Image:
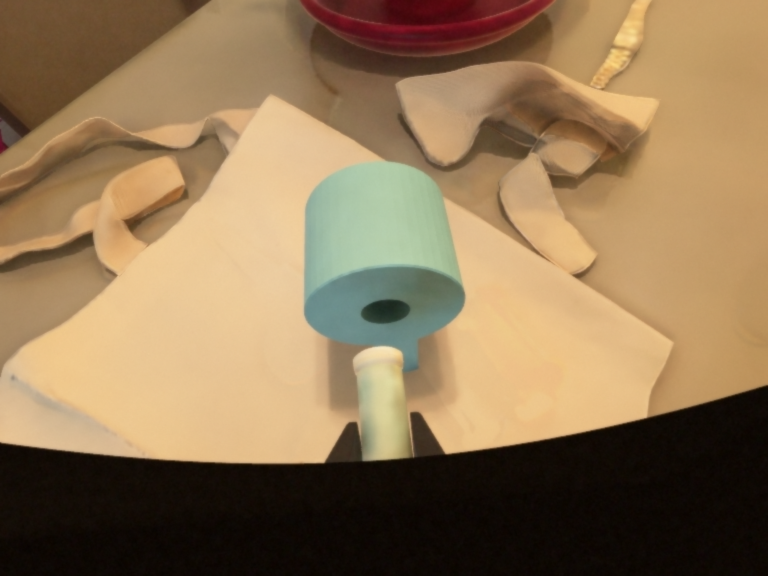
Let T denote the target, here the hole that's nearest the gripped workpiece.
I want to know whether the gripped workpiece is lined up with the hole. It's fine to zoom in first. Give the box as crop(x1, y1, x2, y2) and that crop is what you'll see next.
crop(240, 260, 470, 490)
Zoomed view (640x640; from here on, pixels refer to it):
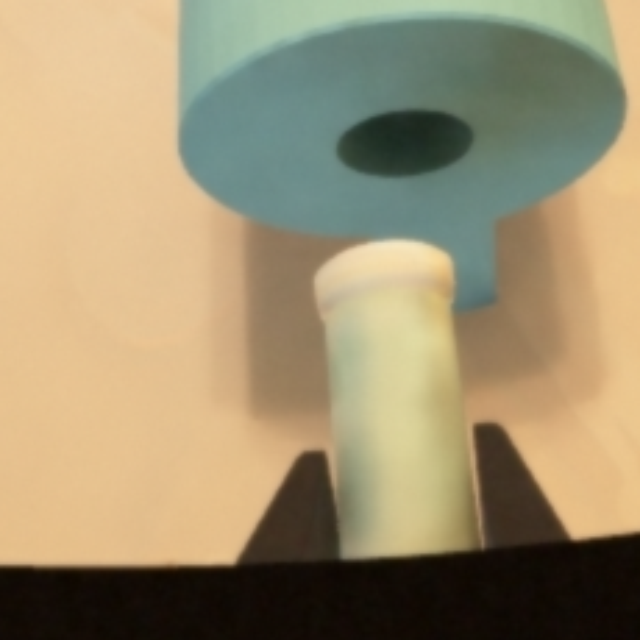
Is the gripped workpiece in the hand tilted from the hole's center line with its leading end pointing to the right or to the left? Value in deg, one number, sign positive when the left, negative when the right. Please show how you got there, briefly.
Leading end at x=382, y=266
30 mm back along its center line: x=406, y=502
If it were straight, that would be at x=404, y=503
The difference has a component of 1.9 px to the right
At about 8.51 px/mm, that's 1.9 / 8.51 = 0.2 mm
Its rear end leans asin(0.2 / 30) = 0° that way
Answer: 0
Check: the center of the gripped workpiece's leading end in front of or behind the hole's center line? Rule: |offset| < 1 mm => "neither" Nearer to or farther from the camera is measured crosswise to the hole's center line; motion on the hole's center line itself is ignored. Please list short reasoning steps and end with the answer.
Leading end at x=382, y=266, hole at x=405, y=145
Gap along the axis ≈ 16.6 mm
Pushed straight in, it lands at x=372, y=155
Its miss has a component of 7.0 px away from the viewer
Scale that way ≈ 3.46 px/mm
Offset = 7.0 / 3.46 = 2.0 mm
Answer: Behind
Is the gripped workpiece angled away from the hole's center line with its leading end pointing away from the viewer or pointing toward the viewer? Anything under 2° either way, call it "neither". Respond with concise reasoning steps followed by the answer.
If it were straight, the gripped workpiece would be seen about 67° from end-on
It's seen about 67° from end-on
Its rear end leans 67 - 67 = 0°
Answer: neither
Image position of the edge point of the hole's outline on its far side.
x=407, y=176
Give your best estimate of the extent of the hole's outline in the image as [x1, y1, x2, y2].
[336, 109, 473, 177]
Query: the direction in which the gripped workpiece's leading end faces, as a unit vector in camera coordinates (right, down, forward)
[-0.10, -0.84, 0.54]
